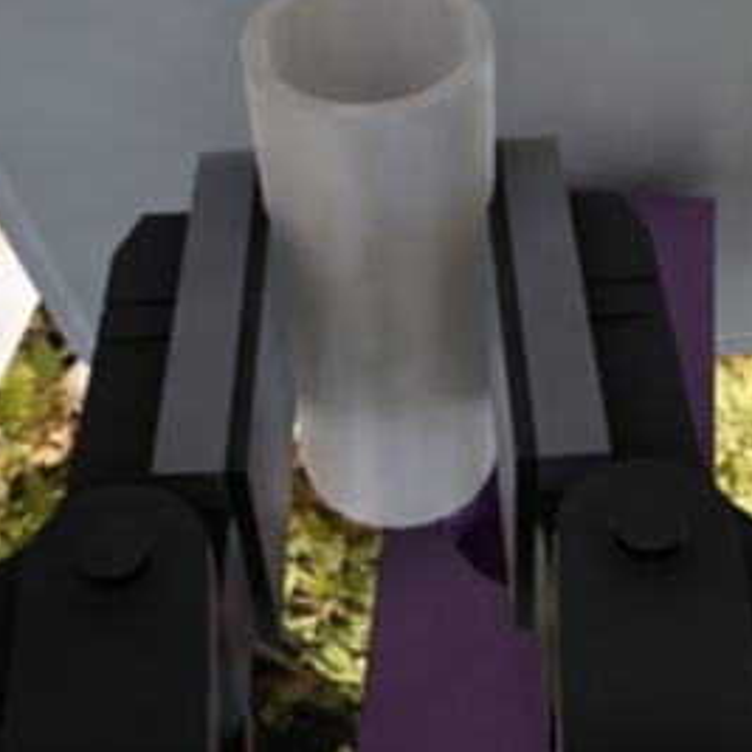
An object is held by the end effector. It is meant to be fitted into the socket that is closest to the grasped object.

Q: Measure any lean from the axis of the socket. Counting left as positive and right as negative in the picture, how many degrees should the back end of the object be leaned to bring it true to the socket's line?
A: -3°

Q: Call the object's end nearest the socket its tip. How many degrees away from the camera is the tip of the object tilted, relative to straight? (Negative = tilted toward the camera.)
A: -13°

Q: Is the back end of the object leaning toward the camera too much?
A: No

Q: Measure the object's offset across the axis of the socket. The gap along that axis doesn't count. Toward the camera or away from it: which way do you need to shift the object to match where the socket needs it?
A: Away

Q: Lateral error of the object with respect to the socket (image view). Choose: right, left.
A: Left

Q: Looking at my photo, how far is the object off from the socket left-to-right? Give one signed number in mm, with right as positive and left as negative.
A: -15.2 mm

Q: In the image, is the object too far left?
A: Yes
